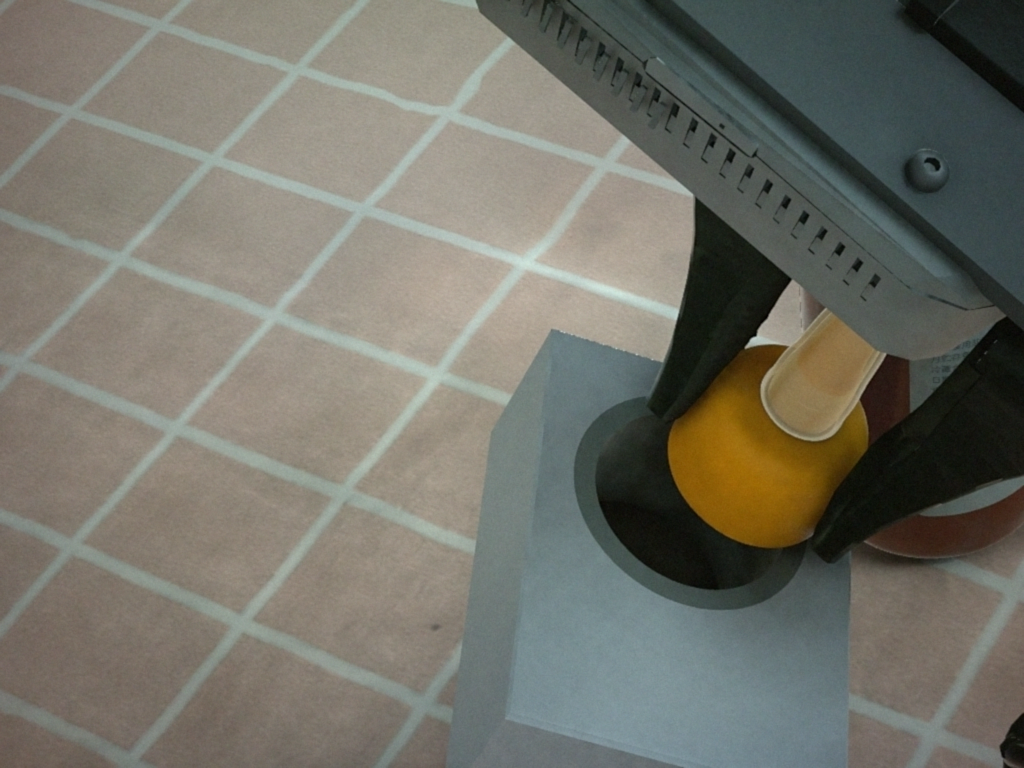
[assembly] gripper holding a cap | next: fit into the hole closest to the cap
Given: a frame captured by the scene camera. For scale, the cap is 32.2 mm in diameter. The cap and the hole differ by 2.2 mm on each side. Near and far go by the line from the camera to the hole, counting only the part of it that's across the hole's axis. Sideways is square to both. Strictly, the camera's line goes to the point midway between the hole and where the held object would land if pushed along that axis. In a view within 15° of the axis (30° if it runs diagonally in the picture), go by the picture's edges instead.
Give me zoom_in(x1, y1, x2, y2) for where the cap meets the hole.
zoom_in(430, 208, 990, 768)
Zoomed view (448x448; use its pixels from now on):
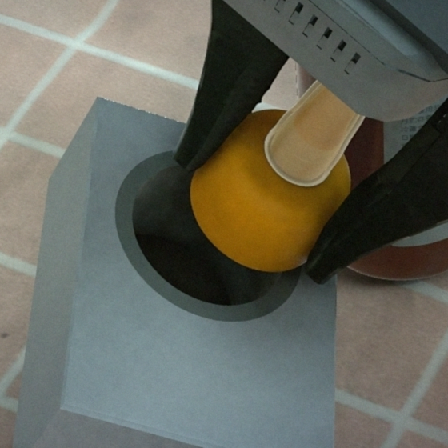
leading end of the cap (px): (255, 210)
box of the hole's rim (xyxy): [132, 164, 285, 305]
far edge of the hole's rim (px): (246, 184)
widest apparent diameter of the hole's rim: 166 px
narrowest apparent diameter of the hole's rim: 124 px
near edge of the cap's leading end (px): (222, 254)
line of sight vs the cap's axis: 42 deg
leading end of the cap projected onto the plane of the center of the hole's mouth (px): (253, 212)
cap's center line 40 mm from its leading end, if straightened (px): (332, 107)

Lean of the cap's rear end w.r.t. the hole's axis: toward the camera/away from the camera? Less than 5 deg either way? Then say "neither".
neither

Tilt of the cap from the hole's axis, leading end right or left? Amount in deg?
left, 1 deg

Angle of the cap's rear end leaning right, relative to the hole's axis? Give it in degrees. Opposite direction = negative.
+1

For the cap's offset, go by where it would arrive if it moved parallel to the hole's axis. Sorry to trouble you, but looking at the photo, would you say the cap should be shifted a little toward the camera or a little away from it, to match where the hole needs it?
toward

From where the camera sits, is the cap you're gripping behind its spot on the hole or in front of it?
Behind

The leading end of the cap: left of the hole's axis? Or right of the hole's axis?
right

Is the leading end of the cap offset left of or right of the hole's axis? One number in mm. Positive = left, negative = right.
-5.1
